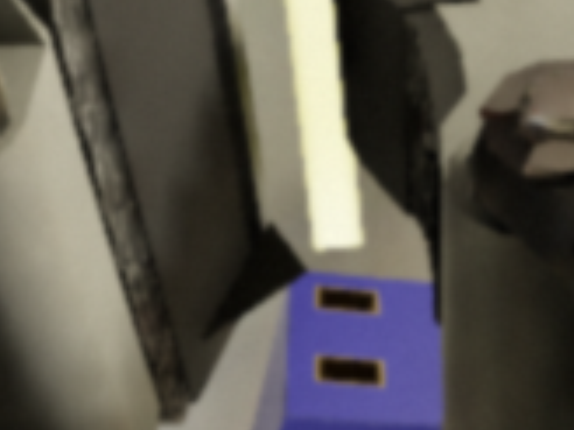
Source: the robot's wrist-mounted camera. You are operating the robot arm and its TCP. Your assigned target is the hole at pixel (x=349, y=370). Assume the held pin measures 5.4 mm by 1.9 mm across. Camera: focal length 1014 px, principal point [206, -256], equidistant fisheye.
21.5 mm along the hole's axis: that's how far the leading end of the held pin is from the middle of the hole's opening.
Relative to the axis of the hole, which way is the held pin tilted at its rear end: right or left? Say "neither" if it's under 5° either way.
Left
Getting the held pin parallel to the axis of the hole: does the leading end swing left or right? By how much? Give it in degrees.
Left, 15.7°
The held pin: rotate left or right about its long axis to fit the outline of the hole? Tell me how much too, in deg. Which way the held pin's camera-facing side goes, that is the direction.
Hard to tell from this view: probably between 5.0° left and 23.0° right. I'd look again from closer, or from another side.
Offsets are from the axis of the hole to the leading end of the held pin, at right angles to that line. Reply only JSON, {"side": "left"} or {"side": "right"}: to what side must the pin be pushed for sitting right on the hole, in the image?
{"side": "right"}
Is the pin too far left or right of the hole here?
left
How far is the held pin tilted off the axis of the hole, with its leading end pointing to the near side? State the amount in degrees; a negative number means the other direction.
3.1
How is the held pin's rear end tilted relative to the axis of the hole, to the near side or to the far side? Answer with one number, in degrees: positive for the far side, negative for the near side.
3.1
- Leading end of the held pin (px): [337, 242]
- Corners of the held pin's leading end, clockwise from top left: [313, 241], [361, 235], [362, 244], [314, 249]
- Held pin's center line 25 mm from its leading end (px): [317, 44]
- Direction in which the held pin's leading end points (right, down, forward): [0.13, 0.99, 0.08]
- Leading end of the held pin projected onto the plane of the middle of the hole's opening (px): [305, 368]
